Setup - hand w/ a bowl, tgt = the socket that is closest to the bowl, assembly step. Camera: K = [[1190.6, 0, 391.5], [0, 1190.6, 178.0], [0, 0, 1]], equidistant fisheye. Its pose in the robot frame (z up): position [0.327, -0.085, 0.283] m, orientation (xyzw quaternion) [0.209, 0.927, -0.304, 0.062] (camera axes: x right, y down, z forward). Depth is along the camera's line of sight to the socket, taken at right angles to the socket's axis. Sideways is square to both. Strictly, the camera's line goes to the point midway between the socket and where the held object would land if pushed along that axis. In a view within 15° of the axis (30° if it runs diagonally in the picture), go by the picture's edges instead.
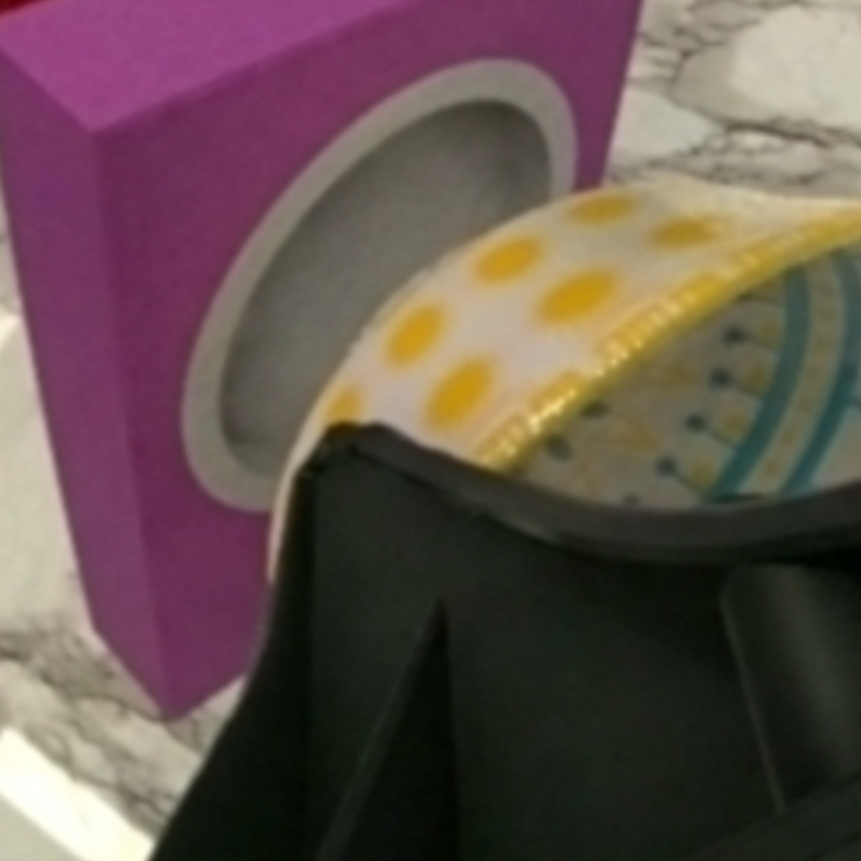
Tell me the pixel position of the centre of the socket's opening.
(399, 301)
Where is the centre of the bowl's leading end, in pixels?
(471, 361)
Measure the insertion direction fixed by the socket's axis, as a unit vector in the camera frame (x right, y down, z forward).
[-0.68, -0.50, 0.54]
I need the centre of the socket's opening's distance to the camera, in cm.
20.2 cm
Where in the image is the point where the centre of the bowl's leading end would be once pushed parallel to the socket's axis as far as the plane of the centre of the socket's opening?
(397, 303)
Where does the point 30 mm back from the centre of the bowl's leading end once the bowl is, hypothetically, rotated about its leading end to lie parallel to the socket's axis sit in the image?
(611, 471)
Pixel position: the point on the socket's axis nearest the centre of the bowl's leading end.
(473, 360)
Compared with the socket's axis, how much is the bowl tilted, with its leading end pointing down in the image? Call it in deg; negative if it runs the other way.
-8
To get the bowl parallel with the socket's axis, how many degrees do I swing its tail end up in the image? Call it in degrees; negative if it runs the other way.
8
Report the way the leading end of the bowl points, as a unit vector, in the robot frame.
[0.23, -0.96, -0.16]
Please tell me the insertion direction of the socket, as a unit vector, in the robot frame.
[0.40, -0.92, 0.00]
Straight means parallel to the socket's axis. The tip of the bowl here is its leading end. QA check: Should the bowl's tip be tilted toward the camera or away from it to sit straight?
The tip should be tilted 11° toward the camera.
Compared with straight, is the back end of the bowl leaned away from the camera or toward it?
Toward the camera
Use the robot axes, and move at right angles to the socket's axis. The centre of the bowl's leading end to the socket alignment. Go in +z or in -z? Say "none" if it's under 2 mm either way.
none
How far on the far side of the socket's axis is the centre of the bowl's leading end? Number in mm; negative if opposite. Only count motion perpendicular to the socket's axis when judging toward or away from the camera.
-0.4
